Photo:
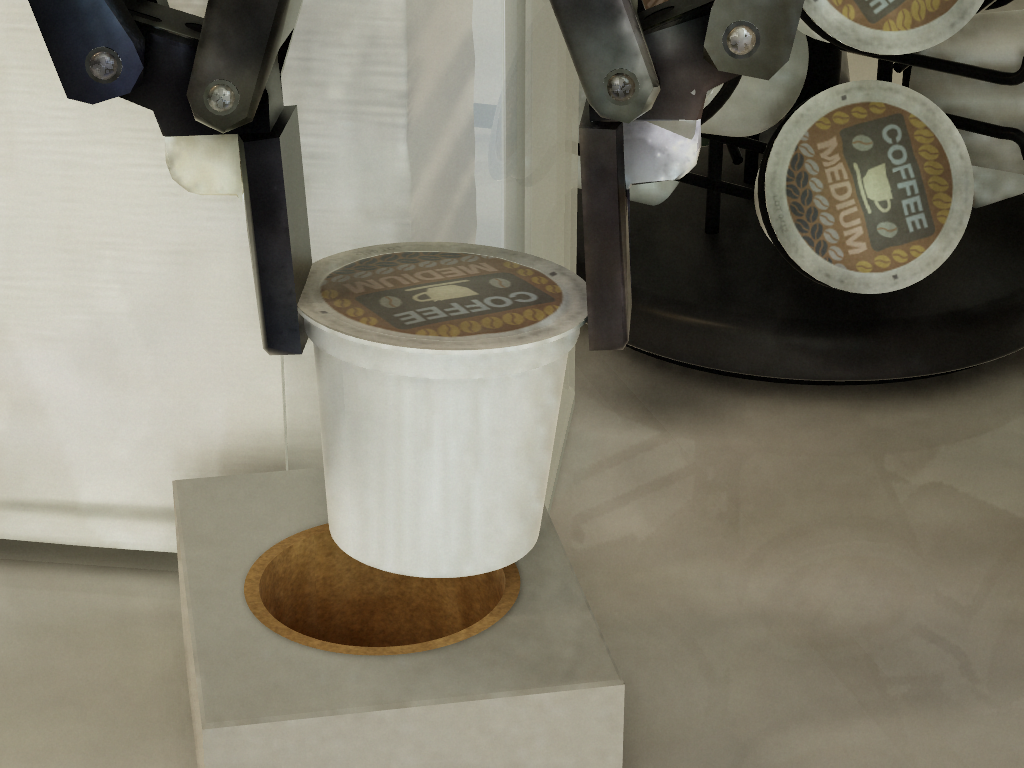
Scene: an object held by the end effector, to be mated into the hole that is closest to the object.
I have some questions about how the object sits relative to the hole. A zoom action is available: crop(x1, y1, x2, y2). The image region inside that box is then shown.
crop(220, 248, 740, 768)
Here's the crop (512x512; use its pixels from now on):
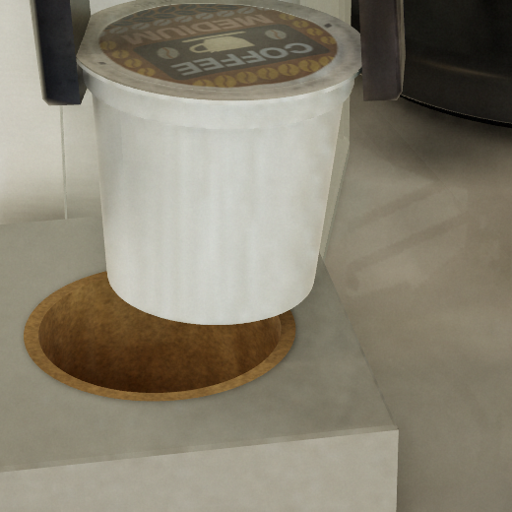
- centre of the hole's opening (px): [160, 328]
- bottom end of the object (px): [210, 279]
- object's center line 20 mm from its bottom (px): [214, 176]
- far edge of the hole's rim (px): [160, 270]
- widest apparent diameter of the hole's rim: 242 px
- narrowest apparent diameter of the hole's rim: 121 px
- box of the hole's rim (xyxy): [38, 271, 280, 392]
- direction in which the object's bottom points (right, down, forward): [-0.05, 0.92, 0.39]
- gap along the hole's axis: 9 mm
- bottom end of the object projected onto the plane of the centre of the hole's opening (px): [211, 323]
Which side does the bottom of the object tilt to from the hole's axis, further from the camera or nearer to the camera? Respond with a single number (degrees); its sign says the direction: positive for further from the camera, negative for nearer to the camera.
-2
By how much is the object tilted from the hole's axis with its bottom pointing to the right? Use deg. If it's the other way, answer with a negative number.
-3
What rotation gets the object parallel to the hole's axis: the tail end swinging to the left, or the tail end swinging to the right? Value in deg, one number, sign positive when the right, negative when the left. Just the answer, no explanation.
-3
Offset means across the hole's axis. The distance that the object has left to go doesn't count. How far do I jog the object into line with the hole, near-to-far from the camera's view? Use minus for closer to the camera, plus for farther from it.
-1 mm
